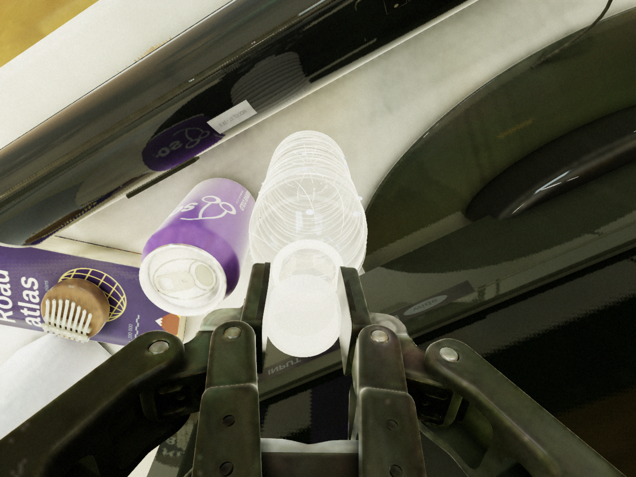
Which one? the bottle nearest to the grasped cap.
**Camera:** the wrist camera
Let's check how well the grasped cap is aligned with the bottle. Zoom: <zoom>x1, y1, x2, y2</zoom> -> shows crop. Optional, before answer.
<zoom>230, 250, 360, 380</zoom>
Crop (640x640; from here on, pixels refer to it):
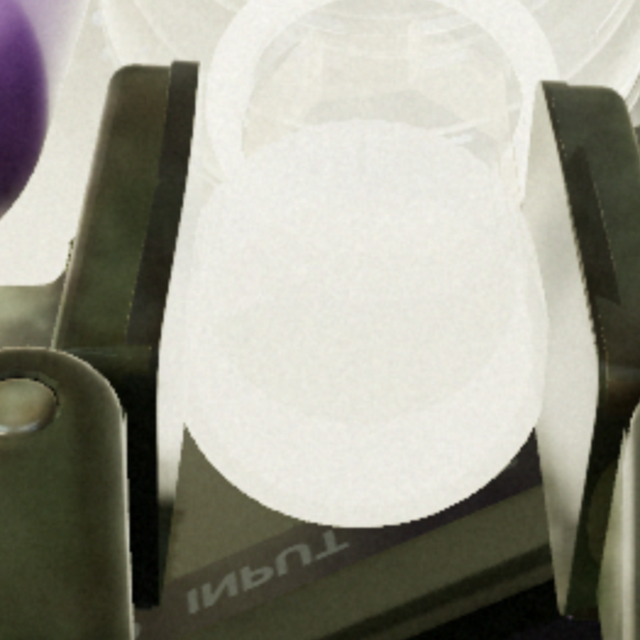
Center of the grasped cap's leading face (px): x=361, y=284
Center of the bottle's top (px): x=385, y=193
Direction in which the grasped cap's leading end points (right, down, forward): [-0.05, -0.27, 0.96]
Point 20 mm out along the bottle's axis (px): x=384, y=353
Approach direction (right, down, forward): [-0.02, -0.46, 0.89]
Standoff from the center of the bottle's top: 5.6 mm
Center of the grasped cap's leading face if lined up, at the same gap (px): x=385, y=234
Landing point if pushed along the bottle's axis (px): x=362, y=242
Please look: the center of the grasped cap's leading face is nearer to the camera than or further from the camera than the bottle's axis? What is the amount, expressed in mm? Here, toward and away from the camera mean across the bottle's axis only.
Further, 5.0 mm
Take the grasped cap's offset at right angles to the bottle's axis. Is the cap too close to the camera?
No.
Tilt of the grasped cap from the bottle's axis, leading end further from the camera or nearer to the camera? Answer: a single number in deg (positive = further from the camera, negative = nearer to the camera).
12
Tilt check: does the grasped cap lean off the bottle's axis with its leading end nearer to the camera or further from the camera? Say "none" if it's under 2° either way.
Further
